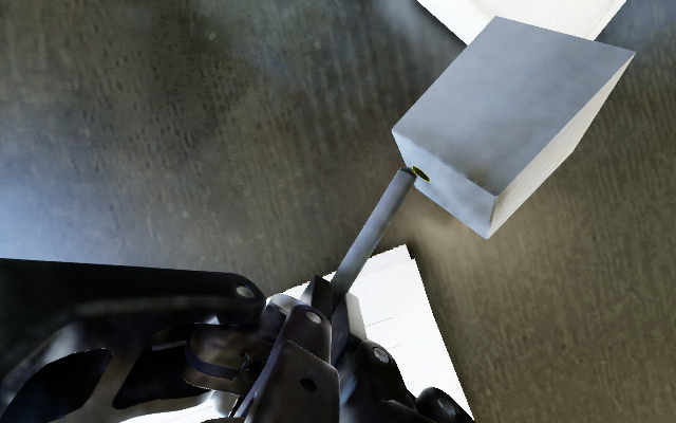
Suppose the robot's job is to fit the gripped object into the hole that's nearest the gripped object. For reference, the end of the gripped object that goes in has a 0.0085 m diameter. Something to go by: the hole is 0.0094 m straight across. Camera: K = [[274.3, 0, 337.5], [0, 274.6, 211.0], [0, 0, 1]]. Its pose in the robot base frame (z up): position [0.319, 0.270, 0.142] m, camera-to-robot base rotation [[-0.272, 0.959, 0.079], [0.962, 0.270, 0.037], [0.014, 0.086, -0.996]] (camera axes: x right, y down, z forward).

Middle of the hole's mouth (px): (420, 173)
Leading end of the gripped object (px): (411, 168)
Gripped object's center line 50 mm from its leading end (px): (348, 271)
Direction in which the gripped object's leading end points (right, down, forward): [0.53, -0.85, 0.05]
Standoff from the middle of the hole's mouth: 1.0 mm
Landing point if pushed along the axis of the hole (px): (413, 166)
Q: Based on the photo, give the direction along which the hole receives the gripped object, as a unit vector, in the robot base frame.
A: [-0.89, 0.45, 0.00]
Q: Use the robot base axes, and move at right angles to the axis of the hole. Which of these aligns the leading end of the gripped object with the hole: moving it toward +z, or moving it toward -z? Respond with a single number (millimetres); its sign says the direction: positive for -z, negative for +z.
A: -0.8
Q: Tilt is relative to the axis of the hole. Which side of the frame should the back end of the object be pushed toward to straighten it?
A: Left
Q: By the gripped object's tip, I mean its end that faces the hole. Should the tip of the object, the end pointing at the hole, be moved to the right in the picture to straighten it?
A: Yes
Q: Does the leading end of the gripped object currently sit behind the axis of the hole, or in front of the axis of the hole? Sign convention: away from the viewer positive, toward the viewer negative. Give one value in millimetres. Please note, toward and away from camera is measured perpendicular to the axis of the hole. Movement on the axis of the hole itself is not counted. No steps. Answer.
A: +0.1
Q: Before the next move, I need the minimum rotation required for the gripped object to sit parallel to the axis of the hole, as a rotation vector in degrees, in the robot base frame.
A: [3, 6, -10]
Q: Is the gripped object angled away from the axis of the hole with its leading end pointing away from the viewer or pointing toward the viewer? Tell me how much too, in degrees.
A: Away, 4.8°
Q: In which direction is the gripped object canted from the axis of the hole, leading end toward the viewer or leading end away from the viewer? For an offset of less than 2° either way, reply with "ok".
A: Away
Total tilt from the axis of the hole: 12.3°
